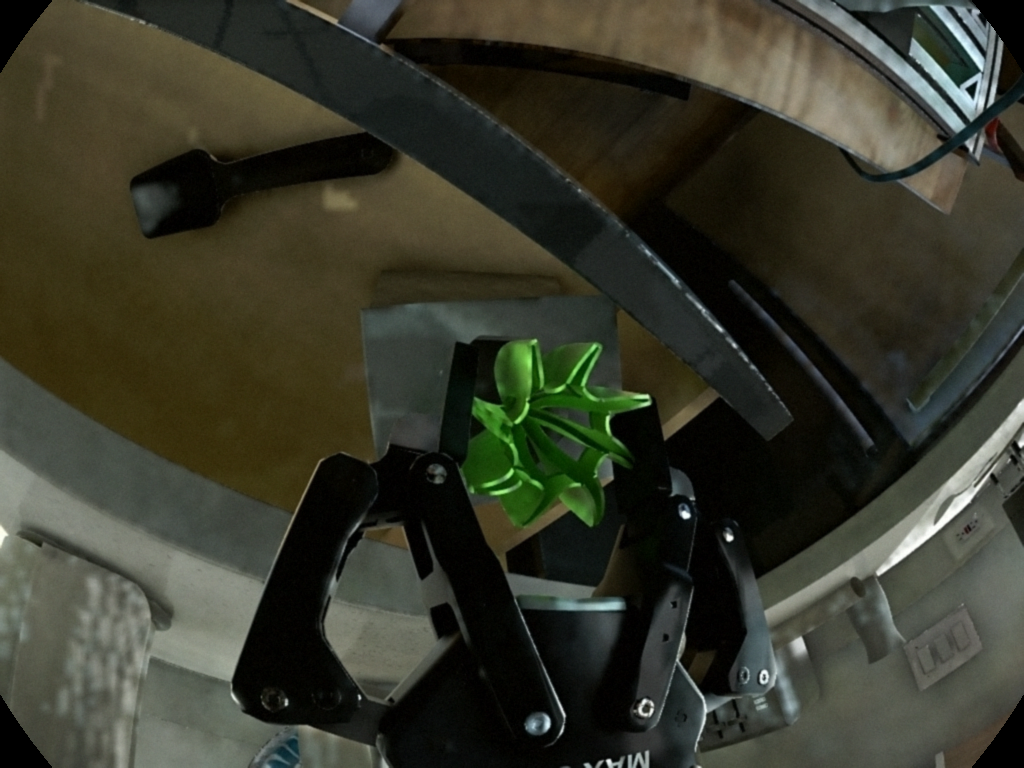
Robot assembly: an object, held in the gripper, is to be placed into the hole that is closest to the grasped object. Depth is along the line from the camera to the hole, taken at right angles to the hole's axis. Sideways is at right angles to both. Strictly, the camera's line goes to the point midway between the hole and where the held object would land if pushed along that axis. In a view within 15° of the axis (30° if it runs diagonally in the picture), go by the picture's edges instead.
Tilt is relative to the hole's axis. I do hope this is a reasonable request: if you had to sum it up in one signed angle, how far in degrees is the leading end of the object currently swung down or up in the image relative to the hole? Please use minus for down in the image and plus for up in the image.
+4°
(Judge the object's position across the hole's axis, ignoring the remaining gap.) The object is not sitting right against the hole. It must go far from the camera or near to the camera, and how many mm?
Near to the camera, by 2 mm.
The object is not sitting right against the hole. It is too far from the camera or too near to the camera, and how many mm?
Too far from the camera, by 2 mm.
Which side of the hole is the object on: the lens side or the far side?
the far side
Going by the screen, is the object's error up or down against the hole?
The error is down on the screen.
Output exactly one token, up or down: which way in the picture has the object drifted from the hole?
down
